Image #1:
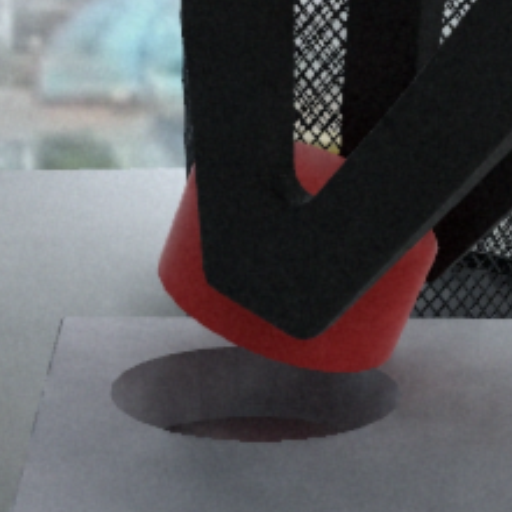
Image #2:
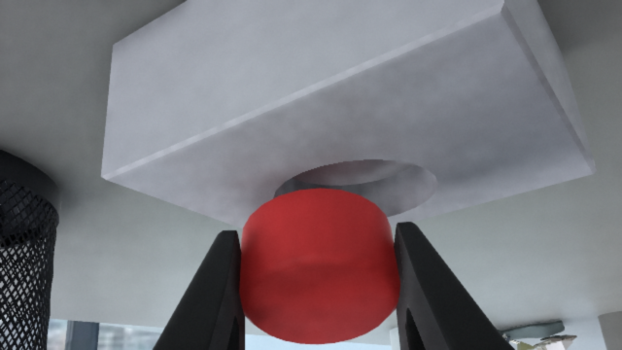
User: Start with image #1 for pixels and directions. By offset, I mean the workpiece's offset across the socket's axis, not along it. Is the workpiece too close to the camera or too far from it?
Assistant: Too far
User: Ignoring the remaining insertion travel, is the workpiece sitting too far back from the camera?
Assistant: Yes.
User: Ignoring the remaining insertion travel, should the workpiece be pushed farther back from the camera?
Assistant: No.
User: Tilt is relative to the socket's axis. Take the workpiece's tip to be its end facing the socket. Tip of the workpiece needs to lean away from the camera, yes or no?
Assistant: No
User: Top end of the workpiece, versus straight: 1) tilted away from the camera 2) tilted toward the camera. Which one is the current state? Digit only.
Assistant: 2
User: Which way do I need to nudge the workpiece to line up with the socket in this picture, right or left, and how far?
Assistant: Left, 2.3 mm
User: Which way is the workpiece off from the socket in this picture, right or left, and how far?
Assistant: Right, 2.3 mm
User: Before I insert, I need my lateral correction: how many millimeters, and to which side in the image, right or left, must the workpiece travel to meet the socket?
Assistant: 2.3 mm, left
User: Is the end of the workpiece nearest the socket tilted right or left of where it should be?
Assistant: left
